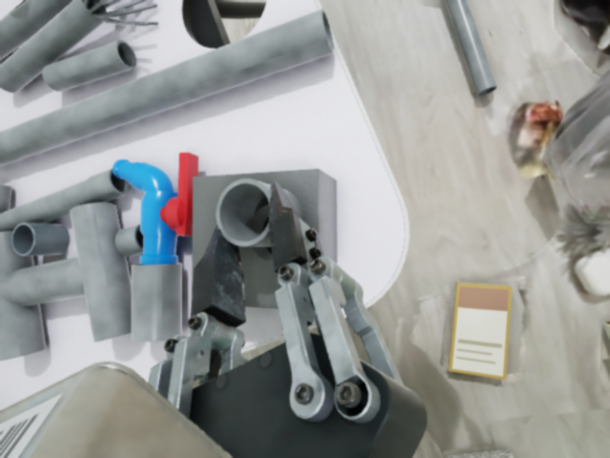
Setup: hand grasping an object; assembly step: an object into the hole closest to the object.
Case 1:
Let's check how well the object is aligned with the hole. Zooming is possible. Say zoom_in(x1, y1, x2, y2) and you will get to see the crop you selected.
zoom_in(220, 170, 360, 310)
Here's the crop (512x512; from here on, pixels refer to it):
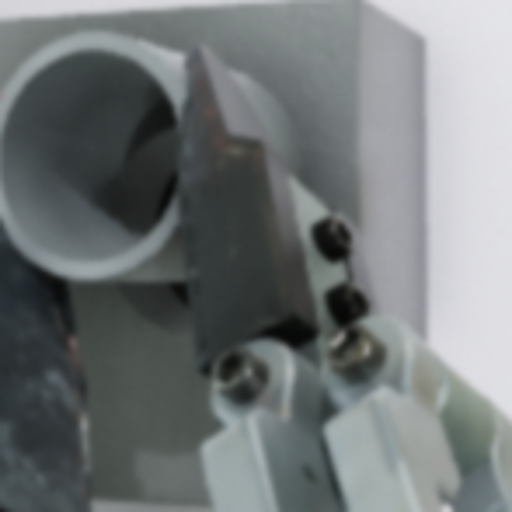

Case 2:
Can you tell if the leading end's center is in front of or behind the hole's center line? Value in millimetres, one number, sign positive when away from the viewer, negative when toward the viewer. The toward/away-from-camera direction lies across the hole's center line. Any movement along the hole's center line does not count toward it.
-1.0

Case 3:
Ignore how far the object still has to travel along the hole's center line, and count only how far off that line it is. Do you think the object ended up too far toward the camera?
Yes

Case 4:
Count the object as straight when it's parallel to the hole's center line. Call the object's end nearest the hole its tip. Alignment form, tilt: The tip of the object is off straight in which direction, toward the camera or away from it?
The tip is off straight by 4° toward the camera.

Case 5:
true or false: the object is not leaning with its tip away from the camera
true

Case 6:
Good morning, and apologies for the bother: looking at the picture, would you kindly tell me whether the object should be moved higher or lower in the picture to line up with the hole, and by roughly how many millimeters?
Lower, by 8.7 mm
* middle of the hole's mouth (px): (199,230)
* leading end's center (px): (202,174)
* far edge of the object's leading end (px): (110,166)
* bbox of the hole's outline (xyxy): [103, 123, 300, 337]
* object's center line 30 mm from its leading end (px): (99,157)
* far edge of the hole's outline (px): (103,220)
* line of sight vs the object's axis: 28°
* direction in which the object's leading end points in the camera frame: [0.39, 0.05, 0.92]
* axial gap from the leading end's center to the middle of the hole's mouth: 3.2 mm
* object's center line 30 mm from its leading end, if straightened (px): (114,161)
